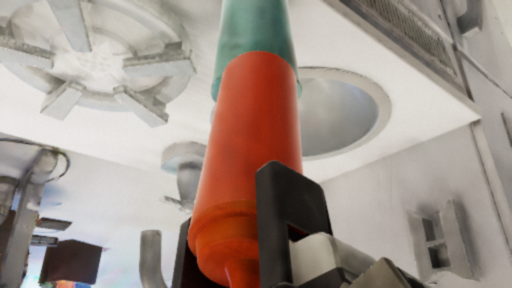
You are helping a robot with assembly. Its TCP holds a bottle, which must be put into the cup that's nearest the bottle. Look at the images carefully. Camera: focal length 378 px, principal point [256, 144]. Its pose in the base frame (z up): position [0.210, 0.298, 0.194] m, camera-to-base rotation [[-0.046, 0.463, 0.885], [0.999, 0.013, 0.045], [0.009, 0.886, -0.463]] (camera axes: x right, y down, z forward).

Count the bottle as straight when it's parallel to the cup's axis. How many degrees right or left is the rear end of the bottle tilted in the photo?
3° left.

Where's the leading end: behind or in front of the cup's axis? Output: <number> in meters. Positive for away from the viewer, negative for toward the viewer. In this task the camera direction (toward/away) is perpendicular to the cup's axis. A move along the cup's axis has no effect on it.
-0.022

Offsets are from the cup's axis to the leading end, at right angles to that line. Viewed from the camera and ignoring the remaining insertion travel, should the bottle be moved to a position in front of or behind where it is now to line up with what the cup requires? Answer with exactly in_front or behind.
behind

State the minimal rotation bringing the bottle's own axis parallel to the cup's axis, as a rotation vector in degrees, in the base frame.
[-4, 20, 0]

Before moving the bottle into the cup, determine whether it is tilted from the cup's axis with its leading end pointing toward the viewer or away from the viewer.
away

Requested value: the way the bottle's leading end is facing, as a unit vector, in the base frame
[0.34, 0.07, -0.94]

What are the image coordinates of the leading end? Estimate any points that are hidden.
[259, 83]

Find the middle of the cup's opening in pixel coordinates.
[256, 94]

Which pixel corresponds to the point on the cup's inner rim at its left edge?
[212, 95]

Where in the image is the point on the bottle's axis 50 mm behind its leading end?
[253, 161]

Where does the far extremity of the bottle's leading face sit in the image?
[258, 113]

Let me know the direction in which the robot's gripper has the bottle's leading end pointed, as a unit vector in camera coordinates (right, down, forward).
[0.05, -0.67, 0.74]

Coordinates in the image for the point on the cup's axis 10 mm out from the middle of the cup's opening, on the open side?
[256, 111]

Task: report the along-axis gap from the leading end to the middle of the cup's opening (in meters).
0.009 m

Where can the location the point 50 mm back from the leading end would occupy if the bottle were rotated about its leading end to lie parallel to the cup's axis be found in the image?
[260, 187]

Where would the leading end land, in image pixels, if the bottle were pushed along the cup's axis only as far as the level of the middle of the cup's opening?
[258, 67]
